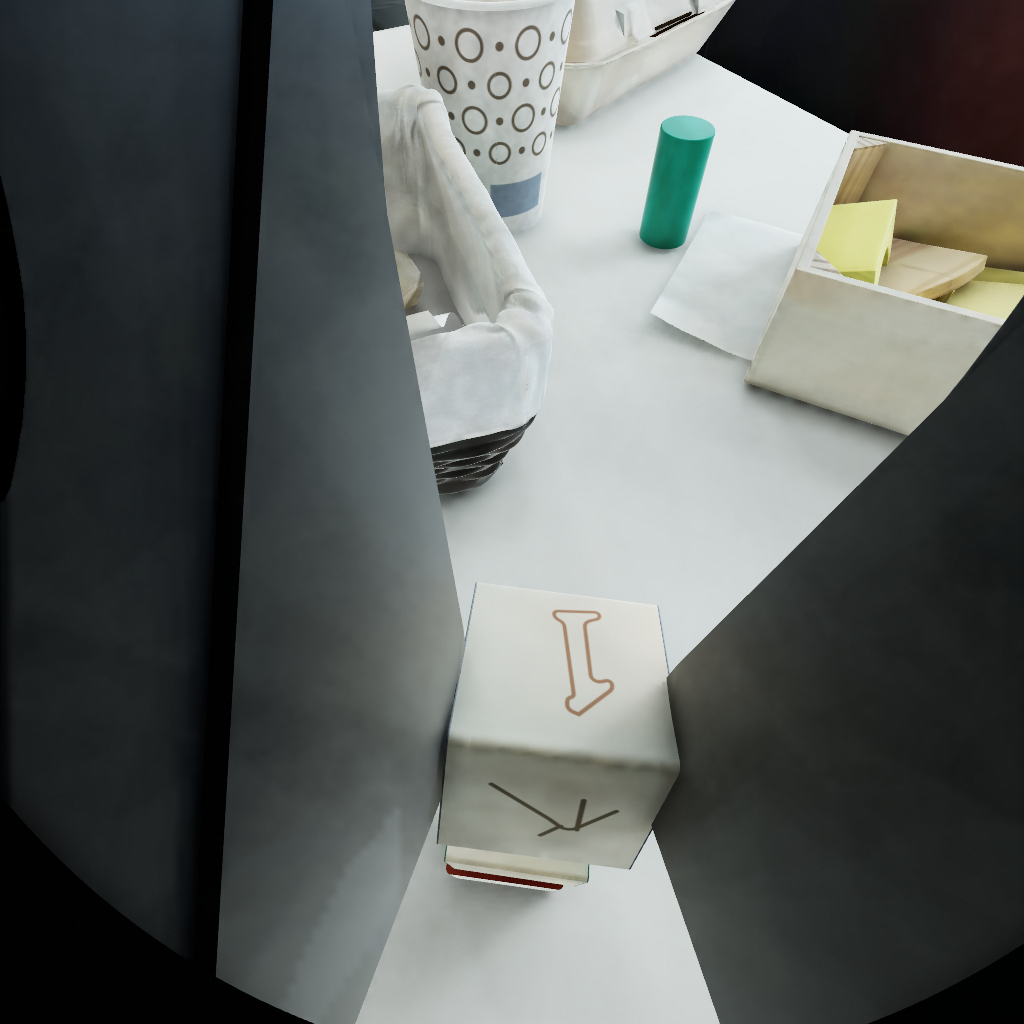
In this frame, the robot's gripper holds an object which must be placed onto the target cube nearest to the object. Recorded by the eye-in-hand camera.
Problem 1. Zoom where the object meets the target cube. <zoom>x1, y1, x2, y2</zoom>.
<zoom>340, 630, 680, 970</zoom>
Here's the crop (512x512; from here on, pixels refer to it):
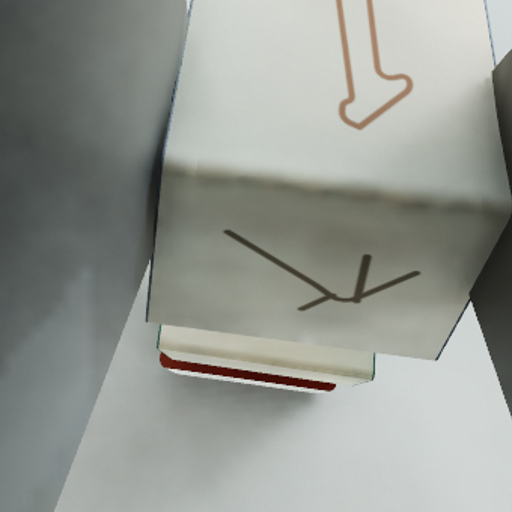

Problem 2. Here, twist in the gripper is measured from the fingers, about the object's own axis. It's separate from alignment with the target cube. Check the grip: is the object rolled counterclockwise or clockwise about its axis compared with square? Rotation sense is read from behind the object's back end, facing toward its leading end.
Counterclockwise

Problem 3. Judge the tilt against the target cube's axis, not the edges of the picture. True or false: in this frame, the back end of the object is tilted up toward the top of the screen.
True

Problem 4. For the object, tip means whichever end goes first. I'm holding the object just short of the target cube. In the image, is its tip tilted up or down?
Down

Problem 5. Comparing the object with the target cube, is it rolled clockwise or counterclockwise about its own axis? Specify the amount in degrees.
Counterclockwise, 1°

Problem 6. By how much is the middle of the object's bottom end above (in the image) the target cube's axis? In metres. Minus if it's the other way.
-0.0004

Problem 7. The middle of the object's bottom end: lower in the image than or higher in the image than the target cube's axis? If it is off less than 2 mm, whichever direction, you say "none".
none

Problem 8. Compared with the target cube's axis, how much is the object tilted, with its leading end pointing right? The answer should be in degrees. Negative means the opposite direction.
-5

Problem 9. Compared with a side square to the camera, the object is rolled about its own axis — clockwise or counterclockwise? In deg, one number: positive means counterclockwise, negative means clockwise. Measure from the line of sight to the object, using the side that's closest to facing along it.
9

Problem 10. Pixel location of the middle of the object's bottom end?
(296, 211)

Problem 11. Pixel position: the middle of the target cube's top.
(276, 246)

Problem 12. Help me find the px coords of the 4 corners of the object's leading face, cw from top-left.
(186, 89), (417, 118), (435, 365), (143, 327)

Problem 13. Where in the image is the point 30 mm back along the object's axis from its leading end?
(331, 47)

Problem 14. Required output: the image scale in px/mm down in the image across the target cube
7.5

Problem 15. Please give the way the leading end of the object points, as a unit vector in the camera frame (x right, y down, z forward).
[-0.09, 0.80, 0.60]

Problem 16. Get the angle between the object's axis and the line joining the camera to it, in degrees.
30°

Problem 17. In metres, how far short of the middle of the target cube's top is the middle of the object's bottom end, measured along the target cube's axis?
Can't tell exactly from nearly end-on: about 0.0230 to 0.0380 m. A side view would help.

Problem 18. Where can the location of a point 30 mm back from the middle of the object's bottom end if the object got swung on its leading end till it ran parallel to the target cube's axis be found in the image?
(311, 149)

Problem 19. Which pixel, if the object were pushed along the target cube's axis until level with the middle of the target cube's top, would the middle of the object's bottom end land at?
(287, 249)

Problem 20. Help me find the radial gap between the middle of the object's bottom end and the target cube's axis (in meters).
0.0016 m
